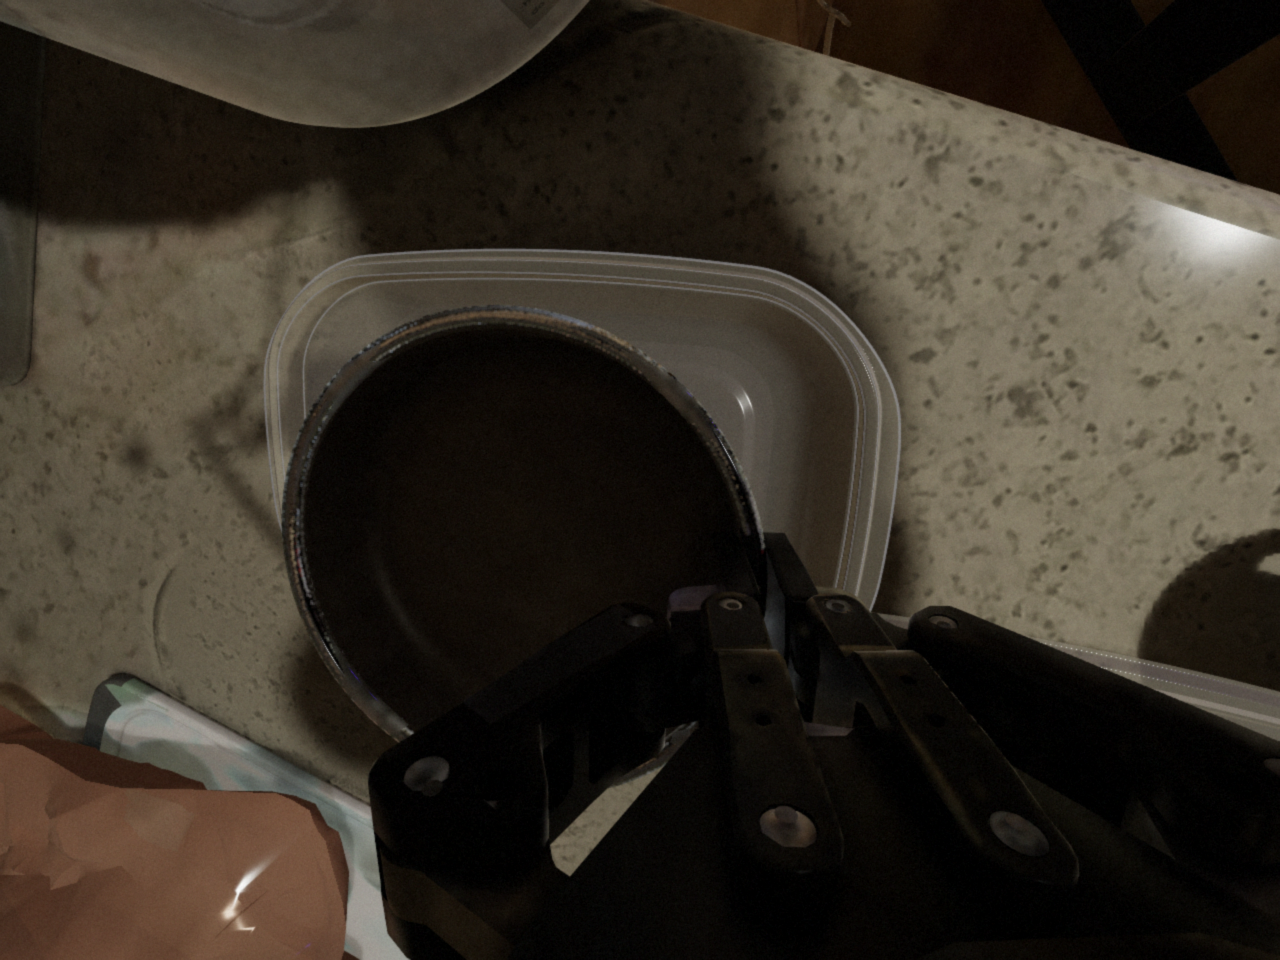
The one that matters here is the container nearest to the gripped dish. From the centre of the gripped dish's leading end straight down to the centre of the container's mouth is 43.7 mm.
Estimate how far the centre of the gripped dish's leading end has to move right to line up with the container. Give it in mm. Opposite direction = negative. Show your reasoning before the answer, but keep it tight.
Leading end at [541, 539], container at [539, 481]
Gap along the axis ≈ 43.7 mm
Pushed straight in, it lands at [589, 499]
Its miss has a component of 50.0 px right
Scale that way ≈ 2.58 px/mm
Offset = 50.0 / 2.58 = 19.4 mm
Answer: -19.4
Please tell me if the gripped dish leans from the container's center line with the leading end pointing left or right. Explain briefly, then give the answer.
Leading end at [541, 539]
20 mm back along its center line: [515, 562]
If it were straight, that would be at [512, 563]
The difference has a component of 3.1 px right
At about 3.42 px/mm, that's 3.1 / 3.42 = 0.9 mm
Its rear end leans asin(0.9 / 20) = 3° that way, so its leading end points left
Answer: left
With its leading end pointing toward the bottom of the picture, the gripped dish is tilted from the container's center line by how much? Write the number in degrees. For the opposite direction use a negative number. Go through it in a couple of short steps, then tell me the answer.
Leading end at [541, 539]
20 mm back along its center line: [515, 562]
If it were straight, that would be at [512, 563]
The difference has a component of 1.2 px toward the top of the picture
At about 3.47 px/mm, that's 1.2 / 3.47 = 0.3 mm
Its rear end leans asin(0.3 / 20) = 1° that way, so its leading end points toward the bottom of the picture
Answer: 1
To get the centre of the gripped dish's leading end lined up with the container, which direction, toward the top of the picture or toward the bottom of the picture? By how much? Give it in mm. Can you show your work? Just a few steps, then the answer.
Leading end at [541, 539], container at [539, 481]
Gap along the axis ≈ 43.7 mm
Pushed straight in, it lands at [589, 499]
Its miss has a component of 15.0 px toward the bottom of the picture
Scale that way ≈ 2.65 px/mm
Offset = 15.0 / 2.65 = 5.7 mm
Answer: 5.7 mm up
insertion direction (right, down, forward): [0.26, -0.24, 0.94]
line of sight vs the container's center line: 28°
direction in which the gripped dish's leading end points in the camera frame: [0.21, -0.23, 0.95]
